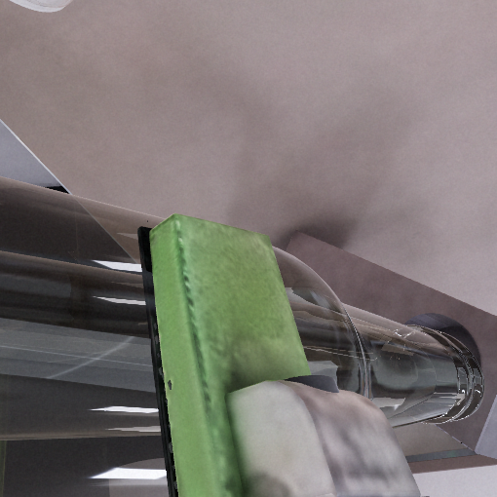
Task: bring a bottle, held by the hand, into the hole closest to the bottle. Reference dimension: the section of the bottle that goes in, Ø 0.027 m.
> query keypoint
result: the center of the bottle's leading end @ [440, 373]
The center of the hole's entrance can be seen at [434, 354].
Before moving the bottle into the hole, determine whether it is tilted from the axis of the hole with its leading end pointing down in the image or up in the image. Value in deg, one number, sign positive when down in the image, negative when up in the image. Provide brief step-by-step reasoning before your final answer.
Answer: Leading end at [440, 373]
50 mm back along its center line: [349, 366]
If it were straight, that would be at [348, 337]
The difference has a component of 26.4 px down in the image
At about 3.82 px/mm, that's 26.4 / 3.82 = 6.9 mm
Its tail end leans asin(6.9 / 50) = 8° that way, so its leading end points up in the image
=> -8
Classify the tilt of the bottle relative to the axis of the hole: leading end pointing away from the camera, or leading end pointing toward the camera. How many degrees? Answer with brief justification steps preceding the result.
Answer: Leading end at [440, 373]
50 mm back along its center line: [349, 366]
If it were straight, that would be at [348, 337]
The difference has a component of 7.7 px toward the camera
At about 3.62 px/mm, that's 7.7 / 3.62 = 2.1 mm
Its tail end leans asin(2.1 / 50) = 2° that way, so its leading end points away from the camera
=> Away, 2 degrees
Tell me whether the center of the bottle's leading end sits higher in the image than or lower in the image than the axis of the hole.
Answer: Lower
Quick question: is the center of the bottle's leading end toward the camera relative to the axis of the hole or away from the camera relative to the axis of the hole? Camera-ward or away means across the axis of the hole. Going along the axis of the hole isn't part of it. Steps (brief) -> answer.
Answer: Leading end at [440, 373], hole at [434, 354]
Gap along the axis ≈ 10.3 mm
Pushed straight in, it lands at [456, 380]
Its miss has a component of 27.1 px toward the camera
Scale that way ≈ 3.42 px/mm
Offset = 27.1 / 3.42 = 7.9 mm
=> Toward
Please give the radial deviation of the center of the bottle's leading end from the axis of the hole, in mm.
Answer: 9.4 mm
